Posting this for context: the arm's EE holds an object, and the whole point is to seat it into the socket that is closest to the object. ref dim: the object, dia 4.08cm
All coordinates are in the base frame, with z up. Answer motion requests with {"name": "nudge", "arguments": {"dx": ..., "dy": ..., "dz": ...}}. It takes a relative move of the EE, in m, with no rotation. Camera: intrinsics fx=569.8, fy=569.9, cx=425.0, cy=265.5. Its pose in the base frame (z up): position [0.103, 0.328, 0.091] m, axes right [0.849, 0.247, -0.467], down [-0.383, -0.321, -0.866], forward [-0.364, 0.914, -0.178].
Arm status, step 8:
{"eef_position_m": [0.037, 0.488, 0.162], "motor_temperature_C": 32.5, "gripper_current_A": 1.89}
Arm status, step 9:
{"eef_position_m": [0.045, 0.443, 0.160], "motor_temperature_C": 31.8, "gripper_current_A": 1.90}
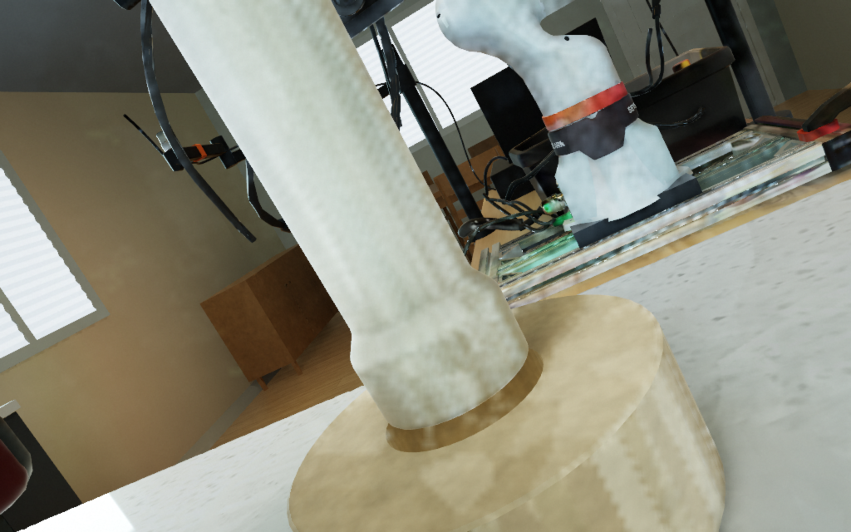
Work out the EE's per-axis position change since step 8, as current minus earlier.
[0.008, -0.045, -0.002]
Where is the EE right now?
[0.045, 0.443, 0.160]
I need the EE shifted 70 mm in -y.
{"name": "nudge", "arguments": {"dx": 0.000, "dy": -0.070, "dz": 0.000}}
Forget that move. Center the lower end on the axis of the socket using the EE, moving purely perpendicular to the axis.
{"name": "nudge", "arguments": {"dx": 0.001, "dy": -0.003, "dz": 0.000}}
